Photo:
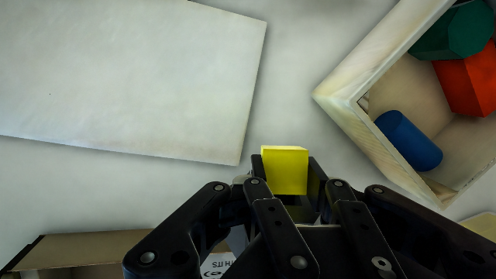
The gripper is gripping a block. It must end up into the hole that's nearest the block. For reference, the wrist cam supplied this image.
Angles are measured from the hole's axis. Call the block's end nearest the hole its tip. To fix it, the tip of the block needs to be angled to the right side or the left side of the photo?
It needs to be angled to the left side.
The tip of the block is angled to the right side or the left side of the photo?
It is angled to the right side.
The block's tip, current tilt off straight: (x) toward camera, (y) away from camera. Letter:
x
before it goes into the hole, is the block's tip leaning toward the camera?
yes
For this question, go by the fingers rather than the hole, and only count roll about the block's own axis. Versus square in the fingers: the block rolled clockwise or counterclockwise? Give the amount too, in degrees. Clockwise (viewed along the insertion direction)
Clockwise, 4°
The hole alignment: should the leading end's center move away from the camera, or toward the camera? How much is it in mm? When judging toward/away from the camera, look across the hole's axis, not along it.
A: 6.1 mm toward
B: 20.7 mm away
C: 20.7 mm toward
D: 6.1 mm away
D
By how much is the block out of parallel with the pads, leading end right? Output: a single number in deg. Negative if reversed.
0
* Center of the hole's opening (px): (276, 192)
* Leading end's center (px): (281, 188)
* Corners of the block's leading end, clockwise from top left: (259, 183), (298, 184), (307, 195), (261, 194)
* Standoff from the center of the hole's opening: 6.7 mm
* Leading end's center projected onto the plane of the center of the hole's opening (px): (280, 197)
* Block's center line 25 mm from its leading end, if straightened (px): (284, 155)
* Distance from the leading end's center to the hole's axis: 6.9 mm
